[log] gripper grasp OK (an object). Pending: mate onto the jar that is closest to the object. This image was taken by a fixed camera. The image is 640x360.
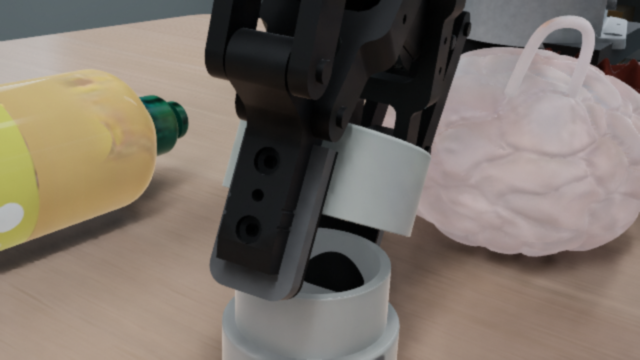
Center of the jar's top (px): [313, 259]
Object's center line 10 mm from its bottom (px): [325, 176]
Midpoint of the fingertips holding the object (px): [299, 277]
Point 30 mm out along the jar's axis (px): [317, 159]
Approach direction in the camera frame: [-0.04, 0.93, 0.36]
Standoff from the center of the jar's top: 14.7 mm
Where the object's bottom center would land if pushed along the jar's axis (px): [314, 259]
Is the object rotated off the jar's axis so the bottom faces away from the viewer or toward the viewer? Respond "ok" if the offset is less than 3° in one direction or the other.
Toward
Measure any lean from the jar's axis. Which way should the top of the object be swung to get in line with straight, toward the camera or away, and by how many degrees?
Toward the camera, 23°
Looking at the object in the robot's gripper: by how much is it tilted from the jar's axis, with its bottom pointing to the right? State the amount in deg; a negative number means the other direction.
-13
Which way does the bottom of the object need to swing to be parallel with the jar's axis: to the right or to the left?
Right
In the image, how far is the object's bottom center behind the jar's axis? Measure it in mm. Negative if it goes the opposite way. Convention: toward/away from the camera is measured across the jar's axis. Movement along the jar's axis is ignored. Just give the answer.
0.2
